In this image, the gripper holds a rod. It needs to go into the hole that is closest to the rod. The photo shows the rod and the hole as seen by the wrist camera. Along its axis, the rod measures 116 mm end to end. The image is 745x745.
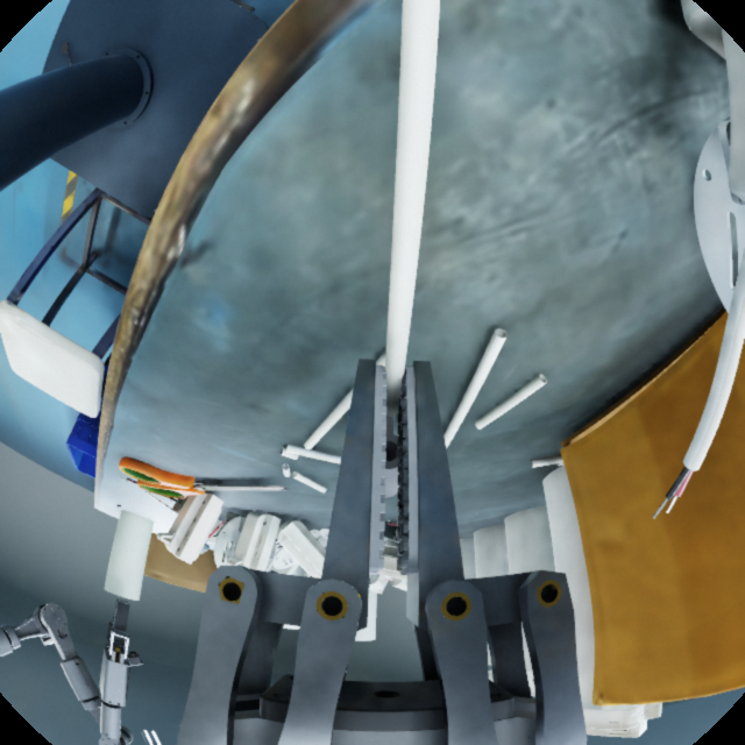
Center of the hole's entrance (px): [387, 450]
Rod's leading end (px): [390, 409]
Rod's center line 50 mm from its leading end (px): [402, 281]
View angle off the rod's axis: 32°
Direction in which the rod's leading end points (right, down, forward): [-0.01, 0.62, 0.78]
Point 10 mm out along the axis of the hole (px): [388, 440]
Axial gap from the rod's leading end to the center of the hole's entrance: 0.039 m
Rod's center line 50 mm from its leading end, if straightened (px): [397, 282]
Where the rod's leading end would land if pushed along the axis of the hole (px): [387, 458]

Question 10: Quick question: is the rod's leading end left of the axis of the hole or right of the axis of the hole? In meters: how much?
0.000 m

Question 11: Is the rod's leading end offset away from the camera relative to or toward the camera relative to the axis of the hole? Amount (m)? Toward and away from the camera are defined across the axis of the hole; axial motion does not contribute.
Toward, 0.004 m

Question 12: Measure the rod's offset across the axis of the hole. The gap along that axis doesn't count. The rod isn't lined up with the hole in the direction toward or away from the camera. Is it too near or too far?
Too near

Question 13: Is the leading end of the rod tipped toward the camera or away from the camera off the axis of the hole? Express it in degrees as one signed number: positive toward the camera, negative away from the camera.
1
